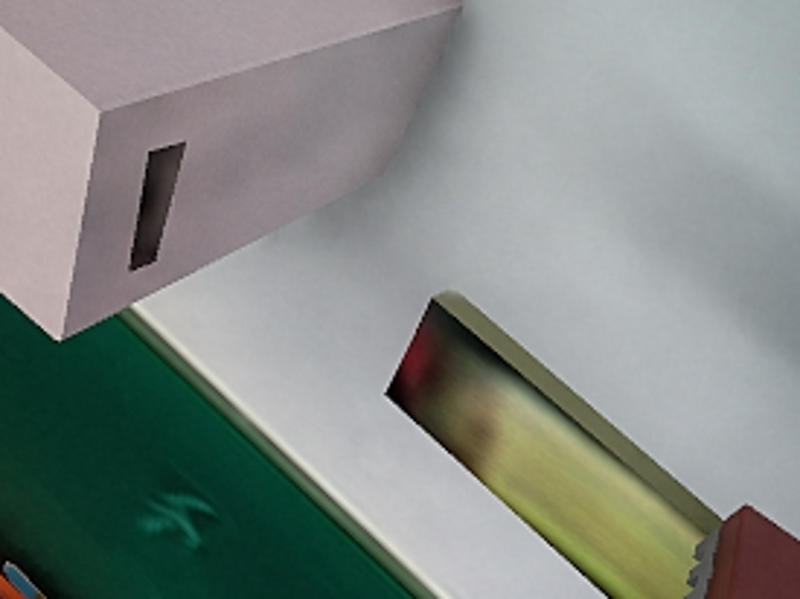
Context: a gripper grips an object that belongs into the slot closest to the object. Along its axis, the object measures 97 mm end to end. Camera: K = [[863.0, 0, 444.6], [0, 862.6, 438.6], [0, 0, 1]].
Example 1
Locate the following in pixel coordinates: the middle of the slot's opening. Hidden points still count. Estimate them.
(152, 211)
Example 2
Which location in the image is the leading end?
(411, 341)
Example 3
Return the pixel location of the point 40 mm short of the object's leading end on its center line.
(662, 562)
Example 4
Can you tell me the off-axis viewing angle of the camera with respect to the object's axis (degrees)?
78°
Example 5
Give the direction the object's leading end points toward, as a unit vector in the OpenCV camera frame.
[-0.74, -0.66, 0.10]
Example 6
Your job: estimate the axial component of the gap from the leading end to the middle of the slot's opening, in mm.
34.6 mm
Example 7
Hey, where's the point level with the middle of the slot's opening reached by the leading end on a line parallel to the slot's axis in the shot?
(202, 165)
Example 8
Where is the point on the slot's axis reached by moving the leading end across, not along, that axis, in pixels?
(364, 392)
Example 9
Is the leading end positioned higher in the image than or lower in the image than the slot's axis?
Higher
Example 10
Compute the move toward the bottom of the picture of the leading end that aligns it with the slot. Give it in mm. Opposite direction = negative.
8.4
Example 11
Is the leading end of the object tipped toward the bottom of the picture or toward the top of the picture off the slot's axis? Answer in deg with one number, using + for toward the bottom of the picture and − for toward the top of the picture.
-1
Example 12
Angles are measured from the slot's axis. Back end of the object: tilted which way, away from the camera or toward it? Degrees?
Toward the camera, 2°
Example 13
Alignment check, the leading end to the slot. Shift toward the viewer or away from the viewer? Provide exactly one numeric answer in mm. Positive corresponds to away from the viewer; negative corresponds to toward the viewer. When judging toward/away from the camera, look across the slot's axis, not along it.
-2.3
